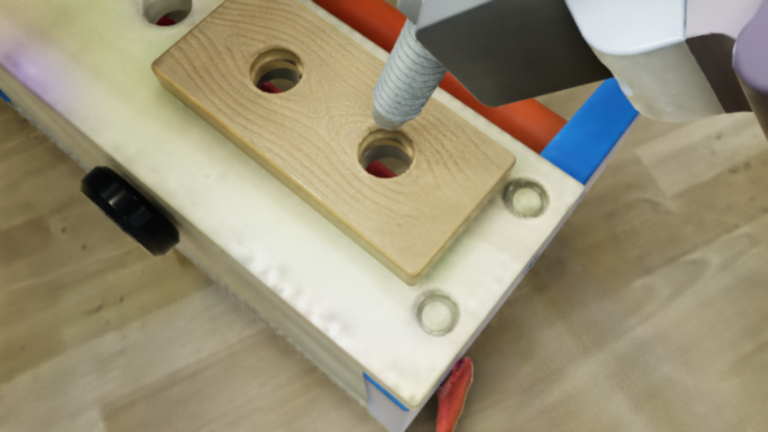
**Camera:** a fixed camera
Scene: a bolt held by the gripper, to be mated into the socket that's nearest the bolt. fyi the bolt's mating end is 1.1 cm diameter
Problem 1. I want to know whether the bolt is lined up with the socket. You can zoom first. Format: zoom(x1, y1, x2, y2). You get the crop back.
zoom(260, 0, 490, 230)
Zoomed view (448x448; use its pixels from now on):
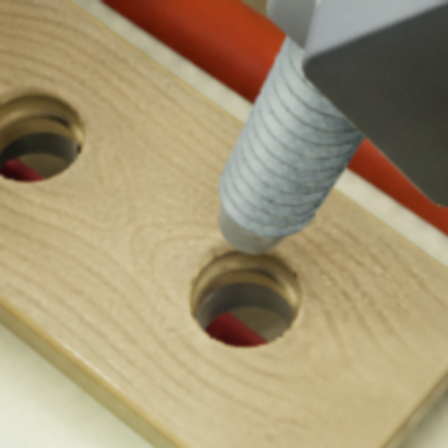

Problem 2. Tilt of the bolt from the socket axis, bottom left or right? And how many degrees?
14 degrees left

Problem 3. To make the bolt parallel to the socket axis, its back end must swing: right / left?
left

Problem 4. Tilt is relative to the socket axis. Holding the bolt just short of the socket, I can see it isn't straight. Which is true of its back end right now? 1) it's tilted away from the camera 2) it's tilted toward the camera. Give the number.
2

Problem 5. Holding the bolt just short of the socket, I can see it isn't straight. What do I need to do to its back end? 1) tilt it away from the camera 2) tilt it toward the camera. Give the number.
1

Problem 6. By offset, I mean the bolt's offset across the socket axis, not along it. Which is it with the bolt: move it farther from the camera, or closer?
Move it closer to the camera, 4.2 mm.

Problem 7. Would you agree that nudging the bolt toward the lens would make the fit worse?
No

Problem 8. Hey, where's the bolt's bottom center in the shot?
(250, 224)

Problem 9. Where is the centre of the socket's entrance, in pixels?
(245, 296)

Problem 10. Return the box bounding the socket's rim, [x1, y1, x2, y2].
[190, 248, 300, 346]

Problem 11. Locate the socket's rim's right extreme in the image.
(300, 297)

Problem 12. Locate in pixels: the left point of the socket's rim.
(189, 296)

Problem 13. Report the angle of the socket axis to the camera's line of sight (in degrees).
28

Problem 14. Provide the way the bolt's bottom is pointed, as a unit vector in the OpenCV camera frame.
[-0.25, 0.31, 0.92]

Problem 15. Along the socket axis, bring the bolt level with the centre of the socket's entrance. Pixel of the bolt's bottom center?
(250, 267)
